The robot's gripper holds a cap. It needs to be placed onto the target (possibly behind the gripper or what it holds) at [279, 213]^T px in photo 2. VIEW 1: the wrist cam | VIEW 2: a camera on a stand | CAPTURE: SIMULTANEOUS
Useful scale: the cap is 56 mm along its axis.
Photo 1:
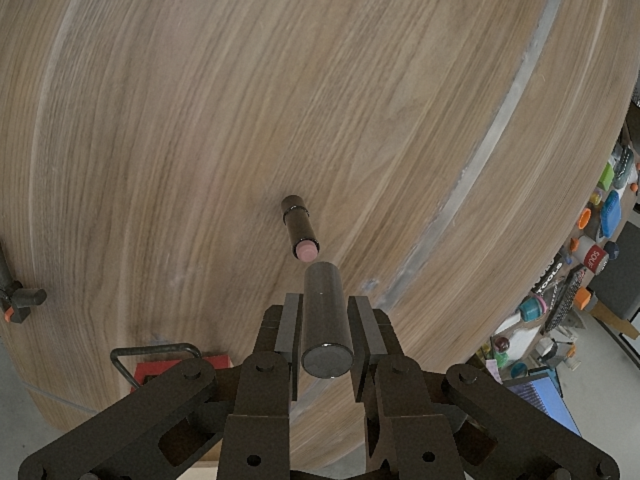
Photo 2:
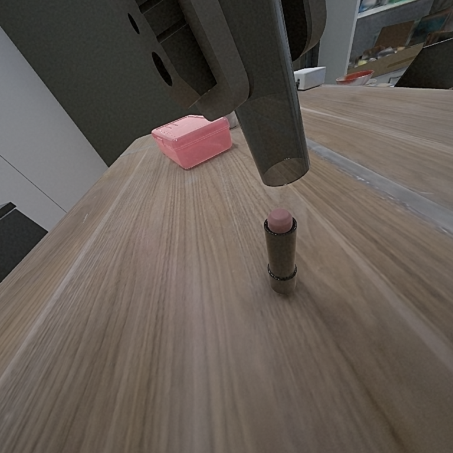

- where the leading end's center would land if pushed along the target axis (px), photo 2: (285, 209)
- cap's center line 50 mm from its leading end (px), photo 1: (326, 349)
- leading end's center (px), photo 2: (284, 171)
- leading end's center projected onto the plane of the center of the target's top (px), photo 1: (314, 256)
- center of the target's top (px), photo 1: (308, 256)
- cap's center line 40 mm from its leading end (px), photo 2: (245, 37)
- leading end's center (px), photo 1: (322, 277)
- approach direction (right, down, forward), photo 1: [-0.21, -0.51, 0.84]
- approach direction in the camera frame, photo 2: [0.24, 0.70, 0.67]
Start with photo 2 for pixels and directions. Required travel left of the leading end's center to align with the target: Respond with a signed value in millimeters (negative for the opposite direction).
2.6
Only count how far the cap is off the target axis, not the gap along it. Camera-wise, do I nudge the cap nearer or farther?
nearer
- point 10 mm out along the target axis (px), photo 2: (278, 195)
